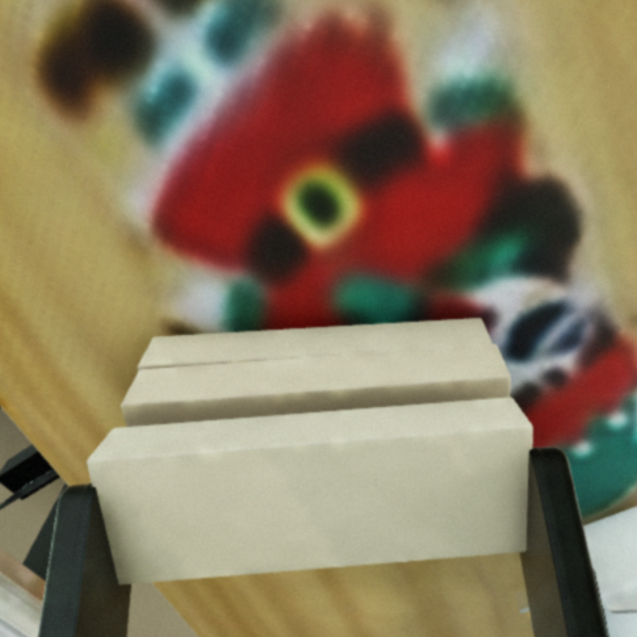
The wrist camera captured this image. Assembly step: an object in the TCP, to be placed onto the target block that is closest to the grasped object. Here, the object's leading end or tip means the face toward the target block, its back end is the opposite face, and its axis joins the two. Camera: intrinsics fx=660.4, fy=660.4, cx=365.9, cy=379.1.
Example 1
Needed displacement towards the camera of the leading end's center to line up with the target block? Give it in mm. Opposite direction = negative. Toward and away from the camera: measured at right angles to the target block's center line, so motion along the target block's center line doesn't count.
2.4

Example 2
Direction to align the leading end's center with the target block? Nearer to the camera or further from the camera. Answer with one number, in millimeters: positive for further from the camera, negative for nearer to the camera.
-2.4

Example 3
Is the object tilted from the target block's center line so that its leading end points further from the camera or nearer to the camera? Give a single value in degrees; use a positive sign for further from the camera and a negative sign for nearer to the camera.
12

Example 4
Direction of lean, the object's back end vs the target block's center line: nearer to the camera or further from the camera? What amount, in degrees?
nearer, 12°
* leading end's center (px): (319, 471)
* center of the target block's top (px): (321, 441)
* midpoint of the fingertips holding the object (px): (316, 443)
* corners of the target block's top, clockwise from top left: (116, 403), (513, 374), (508, 476), (147, 502)
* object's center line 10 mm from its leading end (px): (318, 497)
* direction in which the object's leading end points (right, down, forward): [-0.04, -0.32, 0.95]
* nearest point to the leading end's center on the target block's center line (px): (320, 461)
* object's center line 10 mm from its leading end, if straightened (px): (317, 506)
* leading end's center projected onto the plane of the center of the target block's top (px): (320, 451)
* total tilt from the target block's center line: 12°
